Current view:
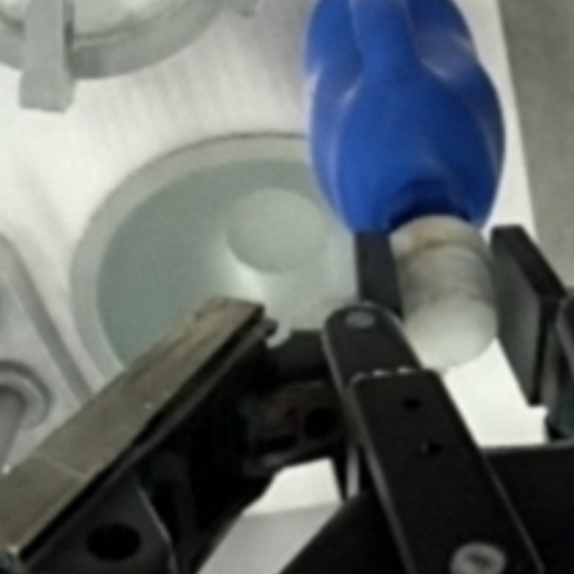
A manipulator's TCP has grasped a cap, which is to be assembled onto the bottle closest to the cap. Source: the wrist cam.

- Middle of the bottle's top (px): (428, 233)
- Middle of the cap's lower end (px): (434, 263)
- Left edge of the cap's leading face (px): (378, 275)
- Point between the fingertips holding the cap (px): (437, 269)
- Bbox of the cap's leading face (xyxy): [376, 214, 490, 308]
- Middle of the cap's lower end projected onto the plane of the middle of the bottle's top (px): (429, 241)

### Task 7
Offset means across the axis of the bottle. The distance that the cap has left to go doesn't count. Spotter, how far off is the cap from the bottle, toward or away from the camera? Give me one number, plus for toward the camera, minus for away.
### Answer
-2.2 mm

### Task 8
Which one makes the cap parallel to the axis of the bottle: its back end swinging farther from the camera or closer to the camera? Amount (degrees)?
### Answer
0°

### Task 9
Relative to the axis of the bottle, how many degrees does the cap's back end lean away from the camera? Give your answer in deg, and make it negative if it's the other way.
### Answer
0
